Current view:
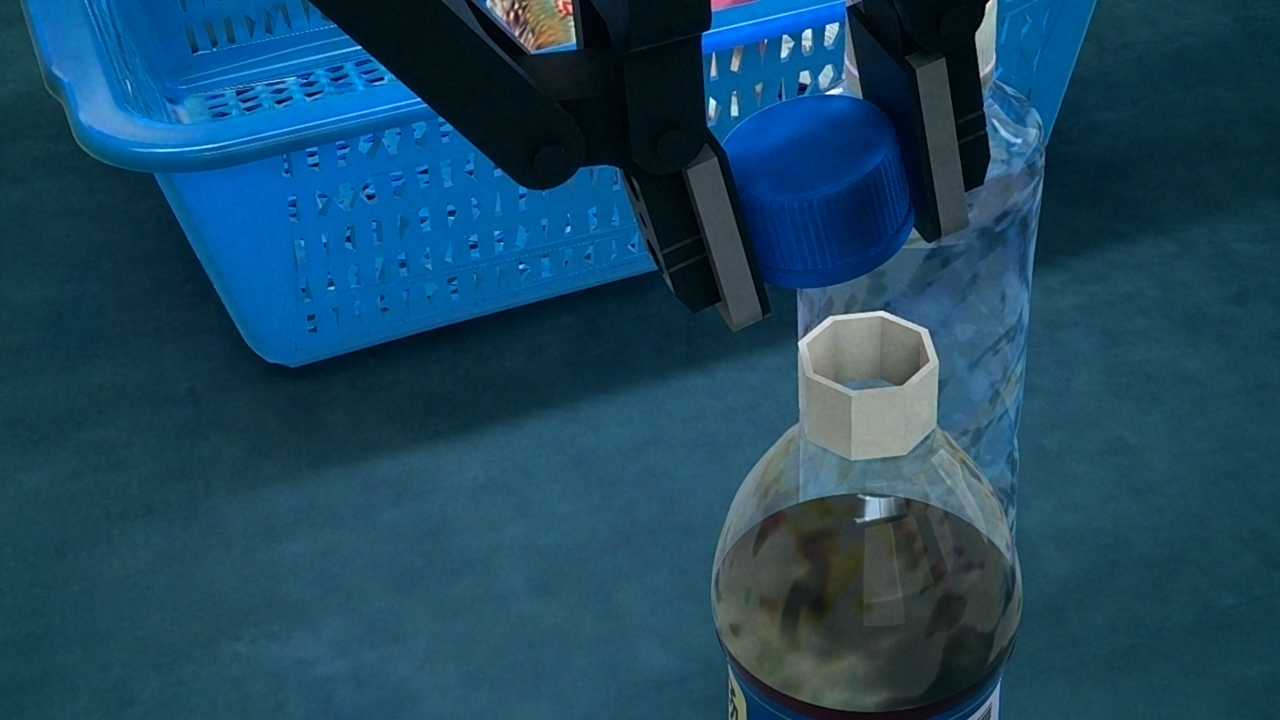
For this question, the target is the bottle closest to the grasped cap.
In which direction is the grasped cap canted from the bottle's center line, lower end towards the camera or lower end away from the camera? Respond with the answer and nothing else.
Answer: away

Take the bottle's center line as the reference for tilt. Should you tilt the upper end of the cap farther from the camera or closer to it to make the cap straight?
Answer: farther

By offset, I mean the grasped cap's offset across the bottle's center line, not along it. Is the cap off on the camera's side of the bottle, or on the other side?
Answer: the camera's side

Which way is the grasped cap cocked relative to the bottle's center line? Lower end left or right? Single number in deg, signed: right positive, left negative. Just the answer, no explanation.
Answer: 10

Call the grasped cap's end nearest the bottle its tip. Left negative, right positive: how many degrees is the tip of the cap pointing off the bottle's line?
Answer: 10°
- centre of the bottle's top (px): [867, 352]
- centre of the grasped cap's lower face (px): [823, 229]
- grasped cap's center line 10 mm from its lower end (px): [812, 182]
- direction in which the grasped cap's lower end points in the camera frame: [0.25, 0.73, 0.63]
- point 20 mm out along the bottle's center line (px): [868, 259]
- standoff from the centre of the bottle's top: 28.8 mm
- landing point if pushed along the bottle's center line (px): [824, 365]
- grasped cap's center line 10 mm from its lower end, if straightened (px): [823, 179]
